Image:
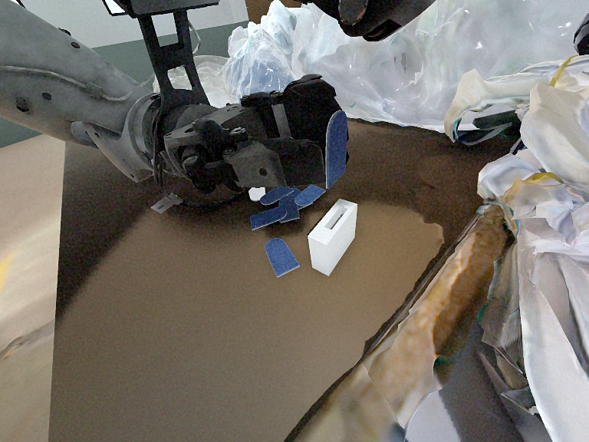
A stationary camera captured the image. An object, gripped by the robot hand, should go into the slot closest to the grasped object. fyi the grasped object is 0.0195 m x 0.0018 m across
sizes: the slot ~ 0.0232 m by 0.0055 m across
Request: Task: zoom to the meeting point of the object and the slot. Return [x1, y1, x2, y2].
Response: [200, 80, 420, 300]
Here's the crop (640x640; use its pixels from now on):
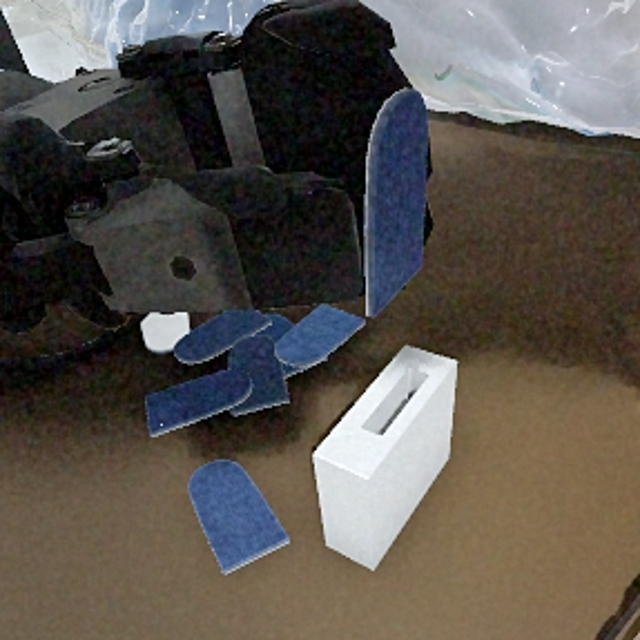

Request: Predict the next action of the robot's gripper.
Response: It's lined up and straight, so guide it straight in.

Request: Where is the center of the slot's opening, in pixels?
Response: (396, 400)

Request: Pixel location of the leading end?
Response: (394, 291)

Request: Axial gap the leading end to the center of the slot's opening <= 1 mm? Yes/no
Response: No

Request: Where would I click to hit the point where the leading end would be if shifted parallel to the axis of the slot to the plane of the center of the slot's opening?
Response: (395, 401)
